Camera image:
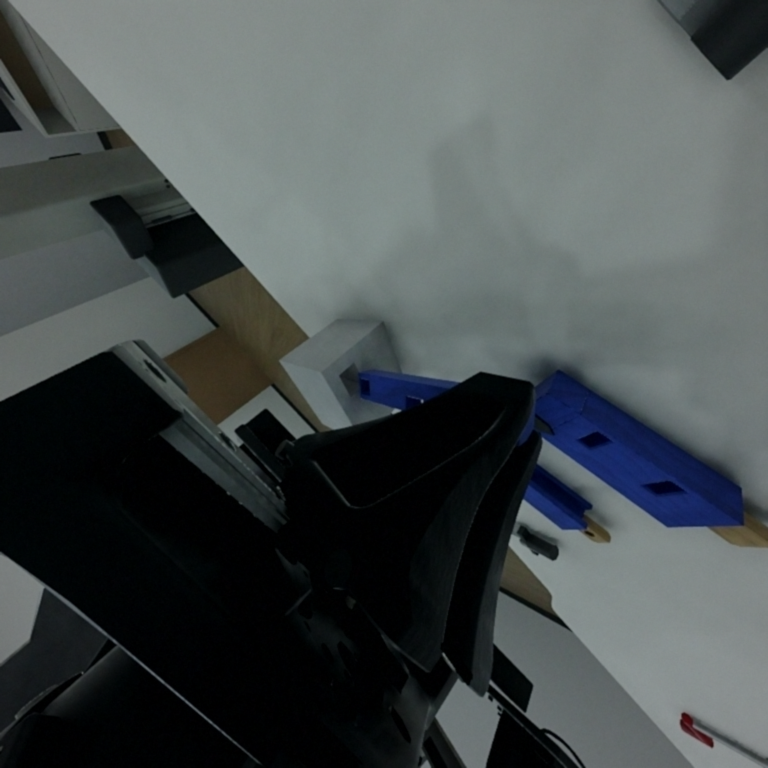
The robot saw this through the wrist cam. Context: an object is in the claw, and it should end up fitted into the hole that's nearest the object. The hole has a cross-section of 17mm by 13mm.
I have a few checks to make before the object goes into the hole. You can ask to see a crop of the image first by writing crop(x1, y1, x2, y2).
crop(320, 330, 450, 460)
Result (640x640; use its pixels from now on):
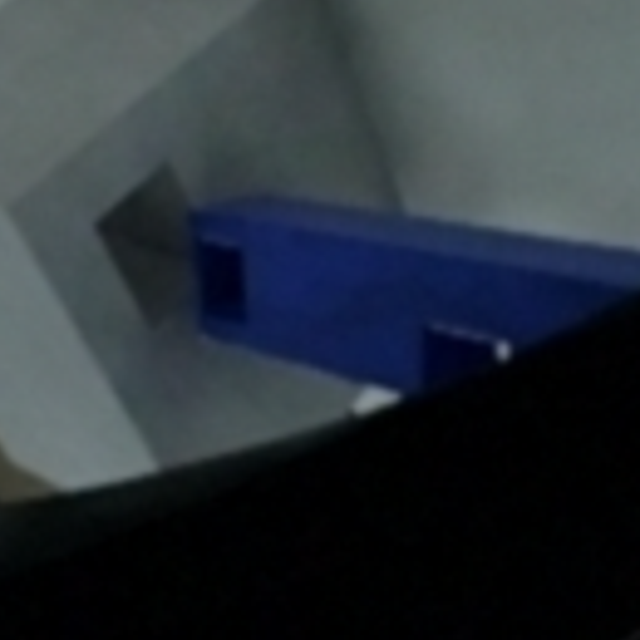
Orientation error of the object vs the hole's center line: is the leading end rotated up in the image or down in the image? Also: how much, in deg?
down, 2 degrees
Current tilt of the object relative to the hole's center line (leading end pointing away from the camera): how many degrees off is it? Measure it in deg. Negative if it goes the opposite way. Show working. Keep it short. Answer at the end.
Leading end at (231, 263)
30 mm back along its center line: (401, 301)
If it were straight, that would be at (418, 315)
The difference has a component of 18.7 px towards the camera
At about 5.68 px/mm, that's 18.7 / 5.68 = 3.3 mm
Its back end leans asin(3.3 / 30) = 6° that way, so its leading end points away from the camera
So: 6
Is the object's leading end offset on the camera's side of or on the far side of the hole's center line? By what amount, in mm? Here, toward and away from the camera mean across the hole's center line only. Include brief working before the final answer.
Leading end at (231, 263), hole at (159, 246)
Gap along the axis ≈ 3.8 mm
Pushed straight in, it lands at (211, 257)
Its miss has a component of 52.6 px away from the camera
Scale that way ≈ 6.04 px/mm
Offset = 52.6 / 6.04 = 8.7 mm
So: far side, 8.7 mm
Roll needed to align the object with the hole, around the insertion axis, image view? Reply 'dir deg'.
ccw 27
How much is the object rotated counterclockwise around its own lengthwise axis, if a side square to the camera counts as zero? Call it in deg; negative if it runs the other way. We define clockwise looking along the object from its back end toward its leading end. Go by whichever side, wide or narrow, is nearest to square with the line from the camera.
21
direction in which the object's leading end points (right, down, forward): [-0.65, -0.14, 0.75]
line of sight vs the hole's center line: 41 degrees
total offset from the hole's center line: 8.7 mm
